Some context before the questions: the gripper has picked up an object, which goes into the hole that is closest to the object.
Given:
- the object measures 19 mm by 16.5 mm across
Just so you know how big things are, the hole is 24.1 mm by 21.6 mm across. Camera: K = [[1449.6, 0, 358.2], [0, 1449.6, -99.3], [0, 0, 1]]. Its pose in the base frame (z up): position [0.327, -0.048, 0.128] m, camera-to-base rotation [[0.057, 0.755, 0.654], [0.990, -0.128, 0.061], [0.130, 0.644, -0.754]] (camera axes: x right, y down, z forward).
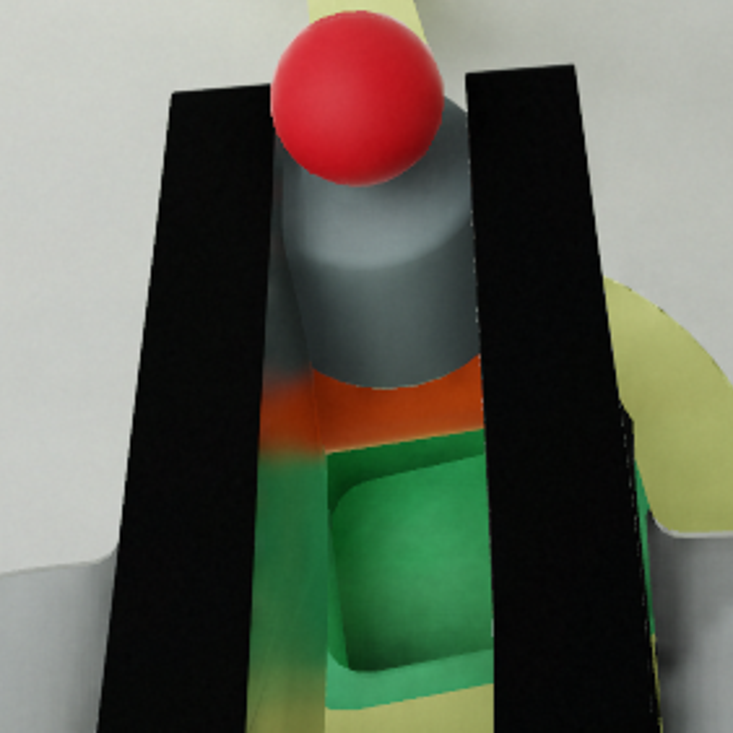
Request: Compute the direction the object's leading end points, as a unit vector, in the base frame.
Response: [1.00, 0.07, 0.01]
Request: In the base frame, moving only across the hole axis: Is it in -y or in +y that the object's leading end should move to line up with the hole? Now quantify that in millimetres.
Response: 0.1 mm +y
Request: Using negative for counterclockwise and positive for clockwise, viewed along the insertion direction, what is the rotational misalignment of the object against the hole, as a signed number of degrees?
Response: +2.3°
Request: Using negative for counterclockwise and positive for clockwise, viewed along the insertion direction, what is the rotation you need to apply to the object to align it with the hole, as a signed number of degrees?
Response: -2.3°
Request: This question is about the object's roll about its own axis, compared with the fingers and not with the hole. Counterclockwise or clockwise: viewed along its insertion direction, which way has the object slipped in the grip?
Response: It has slipped counterclockwise in the grip.
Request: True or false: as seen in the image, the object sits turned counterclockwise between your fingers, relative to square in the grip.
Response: True
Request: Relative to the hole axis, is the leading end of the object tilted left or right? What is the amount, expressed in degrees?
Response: 3.3° left
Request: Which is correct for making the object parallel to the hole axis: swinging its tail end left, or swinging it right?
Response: left
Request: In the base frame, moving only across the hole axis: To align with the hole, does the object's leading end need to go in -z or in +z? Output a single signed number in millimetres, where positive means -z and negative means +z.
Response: -0.4
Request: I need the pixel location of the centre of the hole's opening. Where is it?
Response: (457, 510)
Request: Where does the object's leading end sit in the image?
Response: (406, 346)
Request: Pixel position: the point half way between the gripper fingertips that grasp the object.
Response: (392, 190)
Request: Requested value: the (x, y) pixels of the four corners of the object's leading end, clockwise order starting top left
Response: (271, 273), (516, 233), (559, 428), (282, 472)
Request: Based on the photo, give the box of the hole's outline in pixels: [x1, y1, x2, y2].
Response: [295, 356, 644, 685]
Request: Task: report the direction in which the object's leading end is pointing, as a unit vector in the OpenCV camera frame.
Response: [0.13, 0.75, 0.65]
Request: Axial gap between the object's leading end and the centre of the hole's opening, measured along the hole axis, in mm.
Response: 23.9 mm
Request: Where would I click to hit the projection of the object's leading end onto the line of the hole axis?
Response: (408, 350)
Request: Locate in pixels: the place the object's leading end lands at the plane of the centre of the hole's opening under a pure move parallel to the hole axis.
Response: (455, 505)
